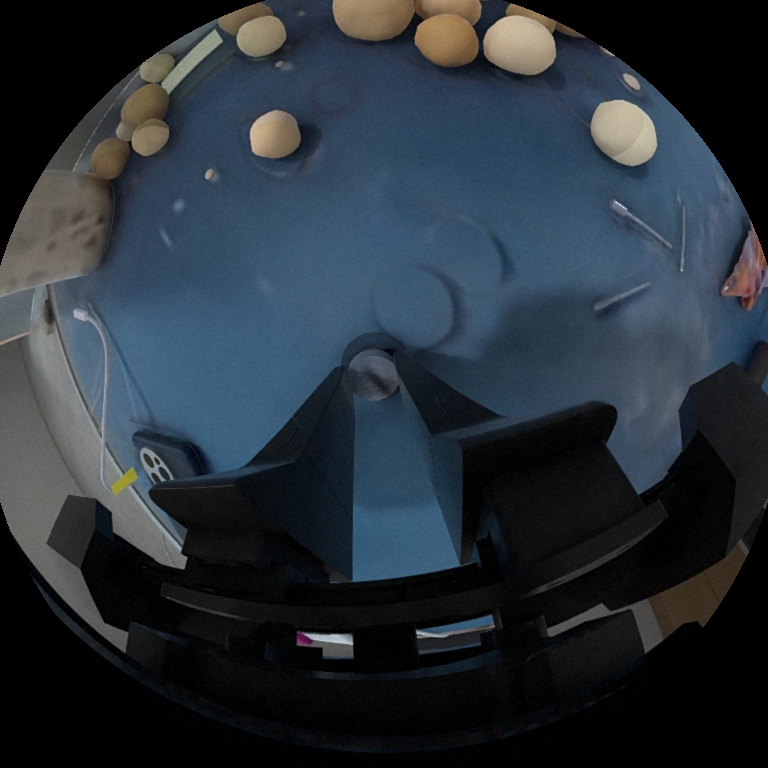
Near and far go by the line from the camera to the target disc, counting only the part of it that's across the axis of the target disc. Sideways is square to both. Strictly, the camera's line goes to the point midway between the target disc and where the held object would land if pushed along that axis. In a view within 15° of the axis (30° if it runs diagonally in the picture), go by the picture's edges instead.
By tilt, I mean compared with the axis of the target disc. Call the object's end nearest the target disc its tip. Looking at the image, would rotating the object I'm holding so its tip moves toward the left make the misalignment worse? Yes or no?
Yes
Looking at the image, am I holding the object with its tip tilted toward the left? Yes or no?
Yes
